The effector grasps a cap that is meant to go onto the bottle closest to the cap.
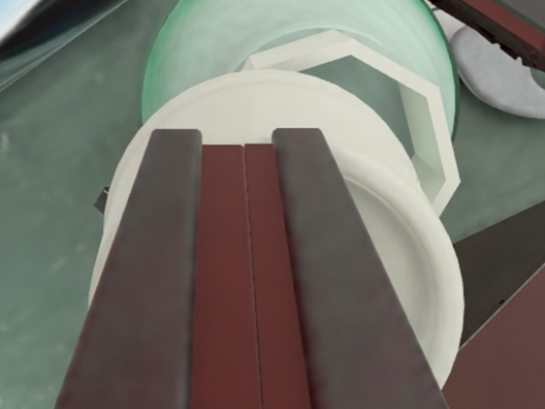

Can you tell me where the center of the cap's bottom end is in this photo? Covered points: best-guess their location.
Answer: x=263, y=226
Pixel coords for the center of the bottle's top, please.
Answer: x=336, y=171
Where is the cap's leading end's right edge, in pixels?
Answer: x=418, y=226
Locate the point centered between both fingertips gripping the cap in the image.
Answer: x=235, y=277
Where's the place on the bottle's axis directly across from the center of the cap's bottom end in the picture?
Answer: x=341, y=178
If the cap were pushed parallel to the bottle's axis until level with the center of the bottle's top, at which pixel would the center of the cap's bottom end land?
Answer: x=260, y=217
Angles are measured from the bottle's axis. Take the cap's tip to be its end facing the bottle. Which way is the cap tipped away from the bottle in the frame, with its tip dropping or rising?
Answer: rising
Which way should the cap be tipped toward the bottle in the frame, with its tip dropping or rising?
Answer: dropping
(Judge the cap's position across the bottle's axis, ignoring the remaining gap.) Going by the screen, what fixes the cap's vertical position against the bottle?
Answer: Bring it higher
